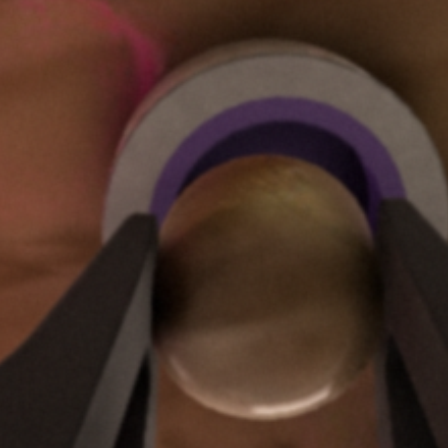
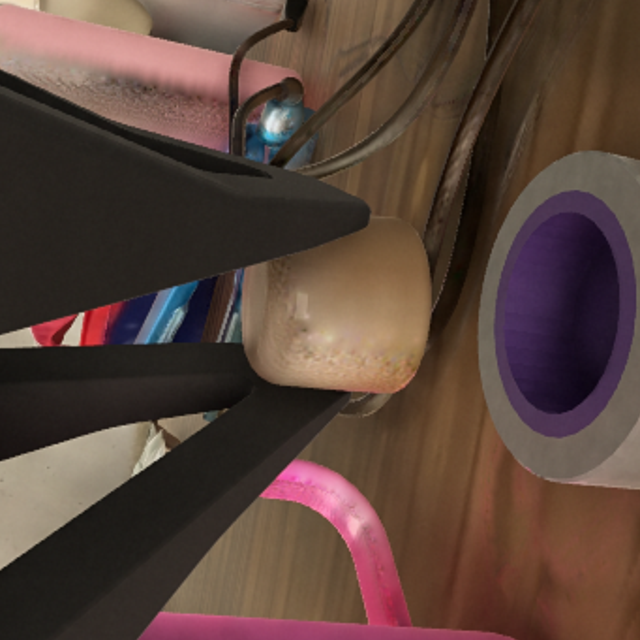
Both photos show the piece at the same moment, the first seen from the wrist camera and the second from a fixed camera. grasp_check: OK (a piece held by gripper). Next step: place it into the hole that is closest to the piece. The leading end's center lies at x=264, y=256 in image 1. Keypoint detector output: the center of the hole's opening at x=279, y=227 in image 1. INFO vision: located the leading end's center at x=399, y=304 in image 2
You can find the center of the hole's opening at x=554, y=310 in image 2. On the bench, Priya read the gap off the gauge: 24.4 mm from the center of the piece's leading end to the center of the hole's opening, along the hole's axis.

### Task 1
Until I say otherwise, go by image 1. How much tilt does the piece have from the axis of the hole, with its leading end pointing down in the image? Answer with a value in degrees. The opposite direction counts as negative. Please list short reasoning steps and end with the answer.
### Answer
Leading end at x=264, y=256
20 mm back along its center line: x=265, y=318
If it were straight, that would be at x=278, y=311
The difference has a component of 7.8 px down in the image
At about 9.01 px/mm, that's 7.8 / 9.01 = 0.9 mm
Its tail end leans asin(0.9 / 20) = 3° that way, so its leading end points up in the image
So: -3
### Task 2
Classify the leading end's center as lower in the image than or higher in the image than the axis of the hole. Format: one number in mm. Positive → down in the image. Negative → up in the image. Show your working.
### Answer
Leading end at x=264, y=256, hole at x=279, y=227
Gap along the axis ≈ 24.4 mm
Pushed straight in, it lands at x=251, y=209
Its miss has a component of 18.9 px up in the image
Scale that way ≈ 6.67 px/mm
Offset = 18.9 / 6.67 = 2.8 mm
So: -2.8
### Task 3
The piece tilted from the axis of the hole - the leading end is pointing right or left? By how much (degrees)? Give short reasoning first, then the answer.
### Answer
Leading end at x=264, y=256
20 mm back along its center line: x=265, y=318
If it were straight, that would be at x=278, y=311
The difference has a component of 12.2 px left
At about 9.72 px/mm, that's 12.2 / 9.72 = 1.3 mm
Its tail end leans asin(1.3 / 20) = 4° that way, so its leading end points right
So: right, 4°
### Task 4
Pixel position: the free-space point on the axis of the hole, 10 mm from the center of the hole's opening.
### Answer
x=285, y=246
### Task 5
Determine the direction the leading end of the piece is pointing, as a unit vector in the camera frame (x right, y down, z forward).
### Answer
[0.00, -0.05, 1.00]
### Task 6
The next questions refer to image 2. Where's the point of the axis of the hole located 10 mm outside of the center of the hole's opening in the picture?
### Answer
x=498, y=301
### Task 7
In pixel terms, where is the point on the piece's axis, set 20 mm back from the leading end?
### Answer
x=271, y=295
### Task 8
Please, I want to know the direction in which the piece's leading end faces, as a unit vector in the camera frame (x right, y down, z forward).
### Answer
[0.95, 0.10, 0.30]
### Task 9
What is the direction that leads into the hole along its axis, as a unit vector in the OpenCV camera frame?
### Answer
[0.95, 0.17, 0.28]
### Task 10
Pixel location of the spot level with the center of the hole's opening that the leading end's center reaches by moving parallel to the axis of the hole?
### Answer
x=538, y=325
